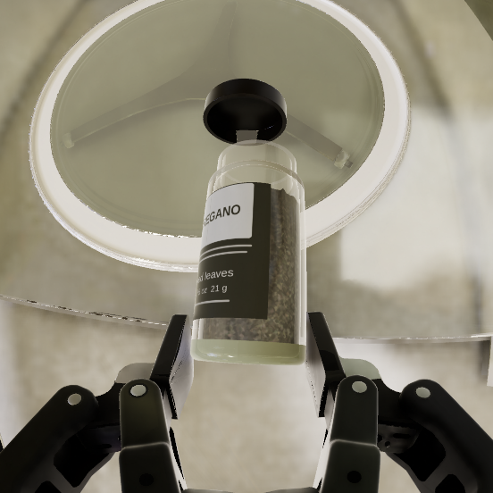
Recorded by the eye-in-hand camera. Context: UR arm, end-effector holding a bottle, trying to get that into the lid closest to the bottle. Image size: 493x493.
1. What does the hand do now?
Swing the bottle's tail end 5° away from the camera, pivoting on its leading end. Shift the bottle 7.5 mm left and 2.4 mm away from the camera. Then guide it straight in.
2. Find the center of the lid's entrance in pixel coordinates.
x=244, y=122
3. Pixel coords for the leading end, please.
x=257, y=165
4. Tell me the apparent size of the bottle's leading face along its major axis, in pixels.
78 px
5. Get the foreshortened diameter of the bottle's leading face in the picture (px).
46 px
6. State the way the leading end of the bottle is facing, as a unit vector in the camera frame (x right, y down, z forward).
[0.06, -0.93, 0.36]
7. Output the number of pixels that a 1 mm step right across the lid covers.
1.9
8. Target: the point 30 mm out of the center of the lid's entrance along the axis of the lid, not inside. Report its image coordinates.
x=241, y=169
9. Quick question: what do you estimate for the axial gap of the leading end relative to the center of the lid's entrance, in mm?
28.5 mm
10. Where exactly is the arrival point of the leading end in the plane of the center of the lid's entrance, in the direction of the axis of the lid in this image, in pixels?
x=259, y=120
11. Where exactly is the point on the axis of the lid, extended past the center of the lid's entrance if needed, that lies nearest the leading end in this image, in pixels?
x=241, y=167
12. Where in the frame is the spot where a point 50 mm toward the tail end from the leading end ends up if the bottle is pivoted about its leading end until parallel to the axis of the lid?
x=252, y=267
